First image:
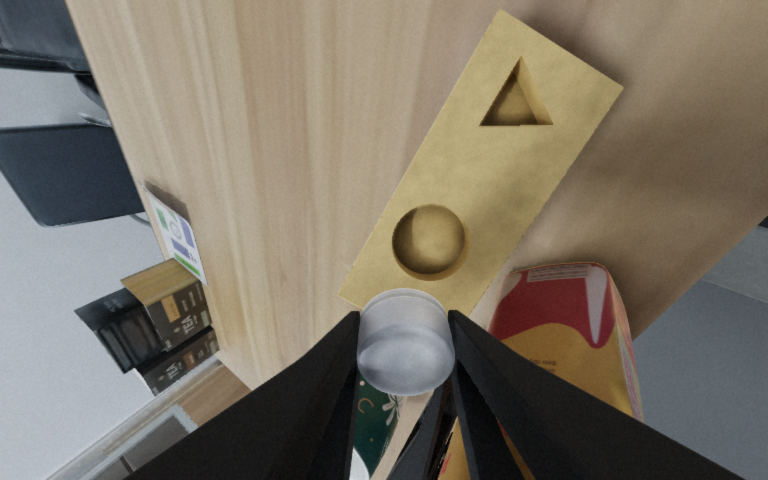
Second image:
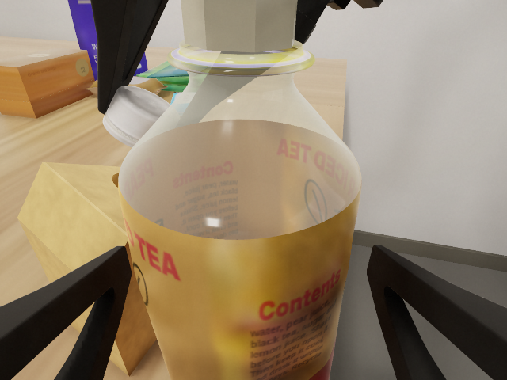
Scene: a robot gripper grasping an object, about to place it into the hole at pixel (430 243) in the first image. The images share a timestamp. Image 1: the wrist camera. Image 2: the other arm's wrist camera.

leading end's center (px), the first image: (403, 325)
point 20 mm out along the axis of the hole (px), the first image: (438, 254)
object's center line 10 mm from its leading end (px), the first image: (404, 347)
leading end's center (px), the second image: (137, 133)
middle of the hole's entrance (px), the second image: (142, 189)
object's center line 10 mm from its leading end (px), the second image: (145, 114)
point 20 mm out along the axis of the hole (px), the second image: (159, 158)
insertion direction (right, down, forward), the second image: [-0.52, 0.83, 0.20]
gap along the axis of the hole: 31.7 mm
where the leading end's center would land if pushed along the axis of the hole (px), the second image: (107, 190)
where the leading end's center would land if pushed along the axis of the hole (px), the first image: (401, 291)

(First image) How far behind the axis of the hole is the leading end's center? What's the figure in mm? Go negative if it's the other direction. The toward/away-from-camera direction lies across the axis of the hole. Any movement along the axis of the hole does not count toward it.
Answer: 17.7

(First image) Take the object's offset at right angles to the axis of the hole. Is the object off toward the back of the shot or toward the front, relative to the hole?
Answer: Toward the back

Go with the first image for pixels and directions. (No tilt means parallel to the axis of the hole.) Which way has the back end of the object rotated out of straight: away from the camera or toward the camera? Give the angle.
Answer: Away from the camera, 13°

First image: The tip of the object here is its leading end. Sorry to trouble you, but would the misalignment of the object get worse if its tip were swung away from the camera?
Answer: No

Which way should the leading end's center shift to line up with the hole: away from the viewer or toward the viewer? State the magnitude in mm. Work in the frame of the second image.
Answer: 20.5 mm away

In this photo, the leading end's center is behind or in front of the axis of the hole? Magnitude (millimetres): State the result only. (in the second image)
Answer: 20.5 mm in front
